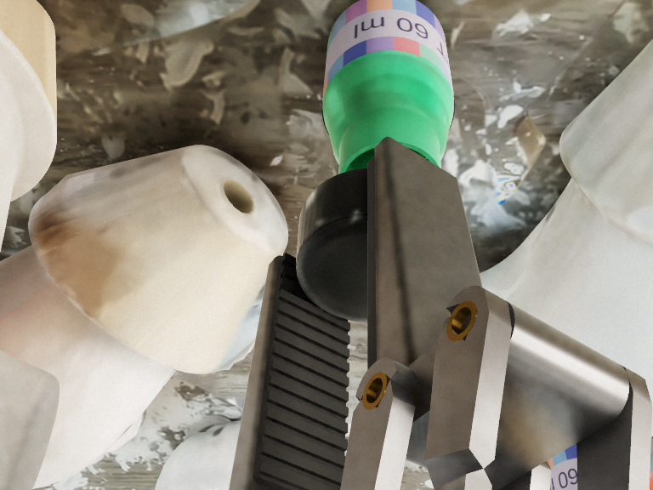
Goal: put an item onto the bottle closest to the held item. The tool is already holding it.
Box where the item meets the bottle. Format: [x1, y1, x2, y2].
[270, 40, 530, 300]
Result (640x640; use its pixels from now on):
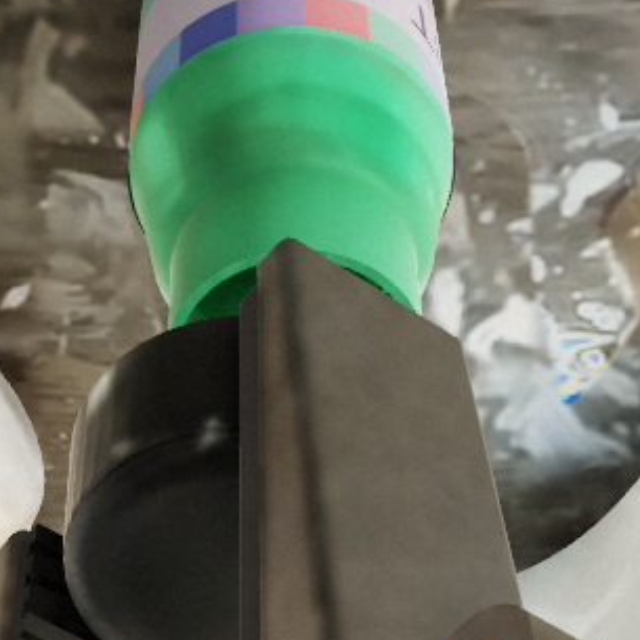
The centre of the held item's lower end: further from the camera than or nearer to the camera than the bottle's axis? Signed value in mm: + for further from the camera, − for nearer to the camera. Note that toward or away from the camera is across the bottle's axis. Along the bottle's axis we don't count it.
-2.2
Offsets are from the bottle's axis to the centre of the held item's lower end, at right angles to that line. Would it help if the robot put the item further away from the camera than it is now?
Yes
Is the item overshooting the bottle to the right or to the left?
left
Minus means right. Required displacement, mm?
-5.1 mm
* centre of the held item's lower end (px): (248, 456)
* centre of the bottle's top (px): (295, 357)
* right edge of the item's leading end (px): (426, 453)
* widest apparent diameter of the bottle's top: 262 px
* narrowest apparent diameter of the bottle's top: 207 px
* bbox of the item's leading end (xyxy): [71, 313, 426, 583]
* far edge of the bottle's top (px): (296, 458)
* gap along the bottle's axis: 19.4 mm
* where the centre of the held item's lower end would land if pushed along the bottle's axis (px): (248, 342)
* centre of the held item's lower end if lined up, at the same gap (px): (299, 472)
